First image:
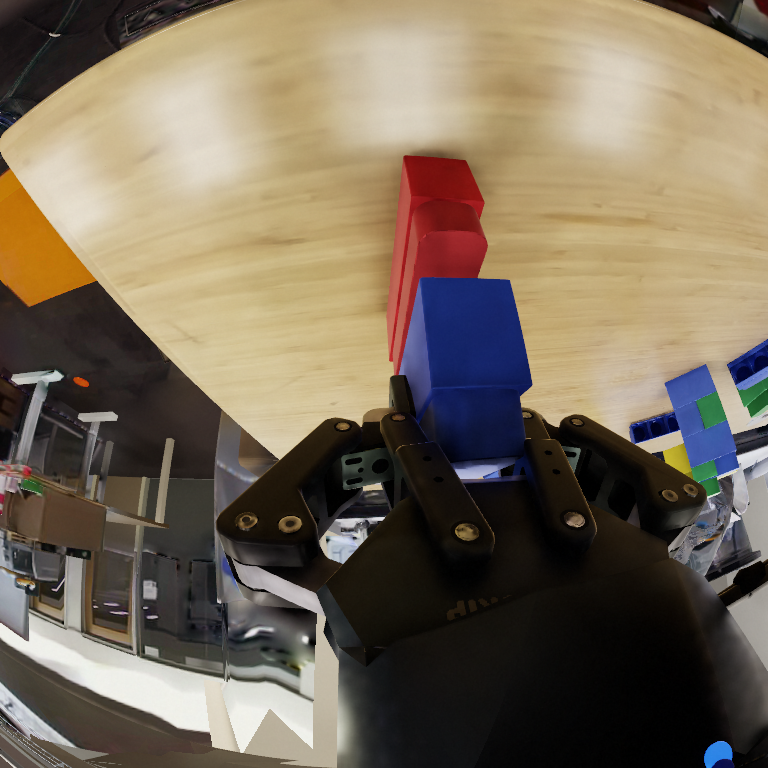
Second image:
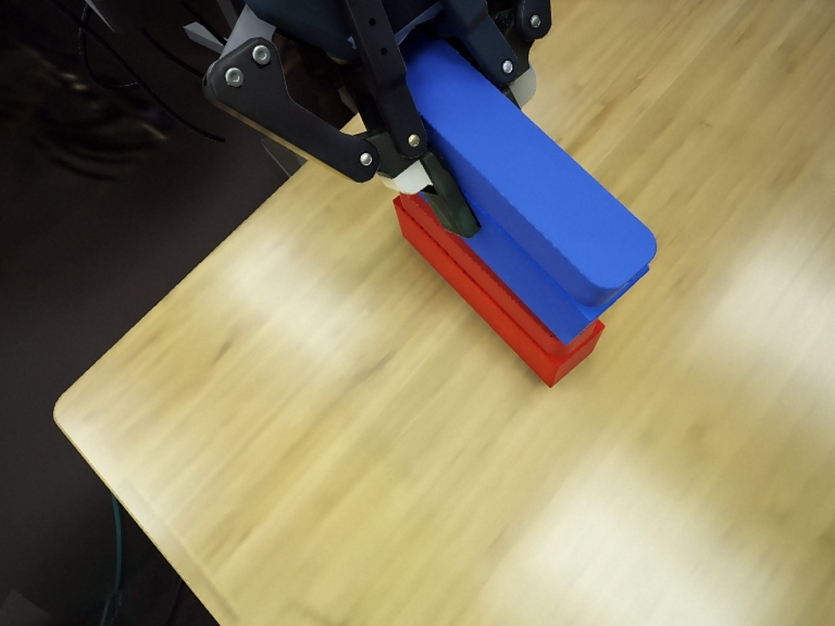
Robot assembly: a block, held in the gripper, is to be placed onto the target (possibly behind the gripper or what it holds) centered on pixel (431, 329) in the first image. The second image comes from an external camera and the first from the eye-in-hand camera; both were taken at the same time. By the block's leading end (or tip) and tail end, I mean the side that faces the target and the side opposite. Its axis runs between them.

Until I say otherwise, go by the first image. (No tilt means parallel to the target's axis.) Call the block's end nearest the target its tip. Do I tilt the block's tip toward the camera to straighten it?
No.

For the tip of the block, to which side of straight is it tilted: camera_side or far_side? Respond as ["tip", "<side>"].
["tip", "camera_side"]

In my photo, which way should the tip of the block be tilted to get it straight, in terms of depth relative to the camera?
Away from the camera
